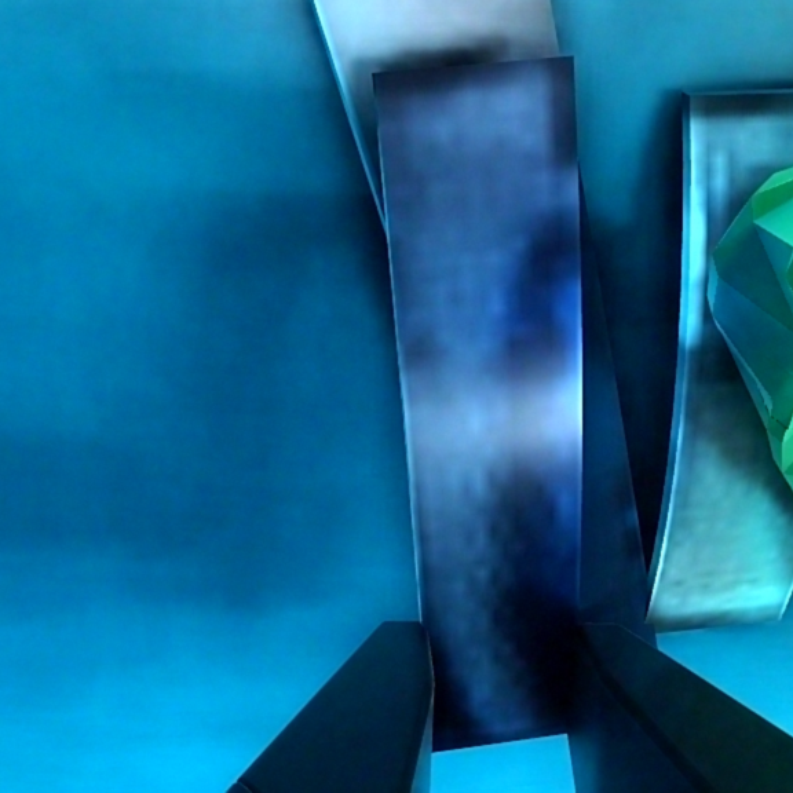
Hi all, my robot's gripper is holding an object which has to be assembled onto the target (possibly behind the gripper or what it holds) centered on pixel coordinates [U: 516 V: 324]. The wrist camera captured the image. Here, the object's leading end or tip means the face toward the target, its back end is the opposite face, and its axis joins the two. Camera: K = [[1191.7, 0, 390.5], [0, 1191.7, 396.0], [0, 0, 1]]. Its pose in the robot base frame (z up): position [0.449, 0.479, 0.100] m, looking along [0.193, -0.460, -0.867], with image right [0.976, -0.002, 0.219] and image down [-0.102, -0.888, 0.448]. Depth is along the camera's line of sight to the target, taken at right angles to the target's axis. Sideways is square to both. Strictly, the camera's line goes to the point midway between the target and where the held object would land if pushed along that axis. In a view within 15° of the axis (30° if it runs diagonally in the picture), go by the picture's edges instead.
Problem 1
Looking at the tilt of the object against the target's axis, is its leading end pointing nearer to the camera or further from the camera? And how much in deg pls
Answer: 13° further
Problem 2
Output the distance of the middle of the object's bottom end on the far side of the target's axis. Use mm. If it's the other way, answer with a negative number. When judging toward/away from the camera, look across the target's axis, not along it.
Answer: 1
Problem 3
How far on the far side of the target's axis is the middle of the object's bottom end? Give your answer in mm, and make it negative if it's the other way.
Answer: 1
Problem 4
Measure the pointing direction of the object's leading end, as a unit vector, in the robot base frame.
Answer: [0.10, -0.21, -0.97]
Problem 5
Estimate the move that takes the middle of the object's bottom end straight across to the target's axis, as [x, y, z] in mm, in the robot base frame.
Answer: [5.4, 4.8, 0.0]
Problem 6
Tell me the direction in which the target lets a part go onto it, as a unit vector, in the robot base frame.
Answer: [0.00, 0.00, -1.00]
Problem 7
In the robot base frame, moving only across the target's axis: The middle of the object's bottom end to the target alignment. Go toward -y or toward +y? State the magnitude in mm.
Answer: 5 mm +y
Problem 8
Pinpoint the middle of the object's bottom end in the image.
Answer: (488, 424)
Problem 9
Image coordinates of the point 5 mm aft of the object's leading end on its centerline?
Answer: (500, 441)
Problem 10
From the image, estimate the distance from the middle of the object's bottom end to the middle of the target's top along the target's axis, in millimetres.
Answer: 10
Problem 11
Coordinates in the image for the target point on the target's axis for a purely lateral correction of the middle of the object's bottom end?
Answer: (551, 368)
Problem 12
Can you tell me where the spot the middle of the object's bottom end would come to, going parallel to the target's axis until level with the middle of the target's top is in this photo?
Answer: (459, 376)
